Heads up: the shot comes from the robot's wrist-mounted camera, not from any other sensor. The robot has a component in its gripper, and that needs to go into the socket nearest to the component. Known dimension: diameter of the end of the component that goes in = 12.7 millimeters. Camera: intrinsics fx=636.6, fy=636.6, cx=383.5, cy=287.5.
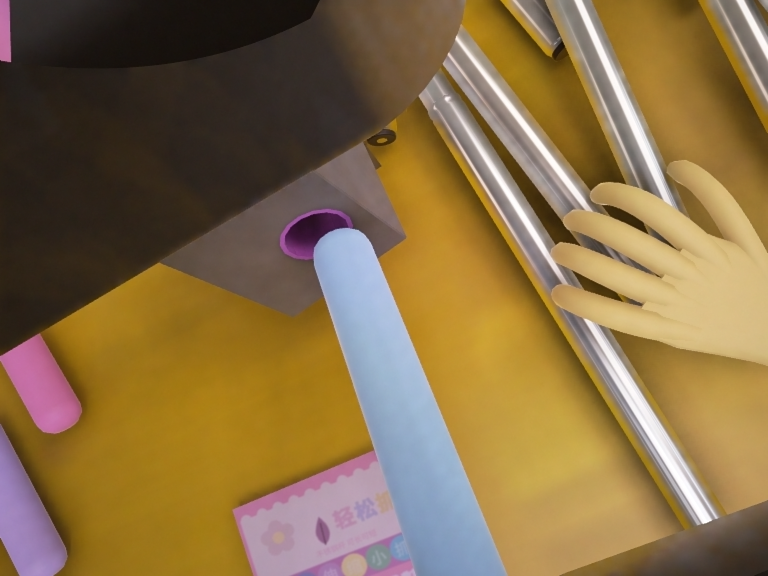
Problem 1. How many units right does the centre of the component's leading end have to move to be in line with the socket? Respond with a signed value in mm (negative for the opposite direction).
-4

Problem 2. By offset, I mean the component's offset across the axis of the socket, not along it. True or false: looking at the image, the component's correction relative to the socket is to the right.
False

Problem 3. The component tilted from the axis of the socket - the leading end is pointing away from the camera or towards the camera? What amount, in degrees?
Away, 4°

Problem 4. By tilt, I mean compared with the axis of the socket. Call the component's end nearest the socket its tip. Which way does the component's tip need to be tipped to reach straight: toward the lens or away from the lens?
Toward the lens, by 4°.

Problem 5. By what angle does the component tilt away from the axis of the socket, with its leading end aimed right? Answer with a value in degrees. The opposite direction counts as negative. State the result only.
1

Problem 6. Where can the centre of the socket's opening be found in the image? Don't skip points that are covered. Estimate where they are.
(316, 235)

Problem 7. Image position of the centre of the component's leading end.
(339, 245)

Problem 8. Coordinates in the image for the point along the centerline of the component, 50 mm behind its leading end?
(420, 464)

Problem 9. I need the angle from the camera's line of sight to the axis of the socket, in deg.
53°

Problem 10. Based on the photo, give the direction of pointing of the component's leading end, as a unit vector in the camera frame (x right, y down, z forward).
[-0.31, -0.76, 0.57]

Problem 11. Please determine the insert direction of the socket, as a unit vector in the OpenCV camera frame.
[-0.33, -0.79, 0.51]

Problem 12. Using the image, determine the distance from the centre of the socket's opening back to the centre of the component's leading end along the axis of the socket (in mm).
4 mm

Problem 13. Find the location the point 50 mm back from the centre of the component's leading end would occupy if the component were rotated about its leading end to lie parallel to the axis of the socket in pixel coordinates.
(425, 468)

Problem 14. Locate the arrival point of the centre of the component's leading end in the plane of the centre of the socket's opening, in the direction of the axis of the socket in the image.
(333, 230)
